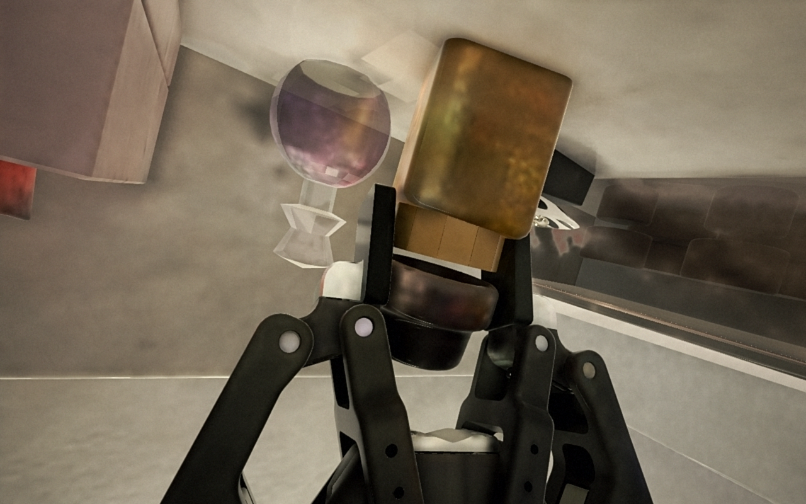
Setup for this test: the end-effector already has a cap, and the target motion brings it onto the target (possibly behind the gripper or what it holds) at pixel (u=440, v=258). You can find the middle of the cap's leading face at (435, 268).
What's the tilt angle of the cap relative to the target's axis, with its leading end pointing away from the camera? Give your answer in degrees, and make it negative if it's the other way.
-3
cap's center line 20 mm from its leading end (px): (419, 322)
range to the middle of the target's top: 13.2 cm
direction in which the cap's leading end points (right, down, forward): [0.28, -0.96, -0.08]
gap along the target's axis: 4 mm
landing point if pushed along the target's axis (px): (438, 257)
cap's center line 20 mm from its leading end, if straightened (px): (421, 323)
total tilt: 3°
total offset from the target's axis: 1 mm
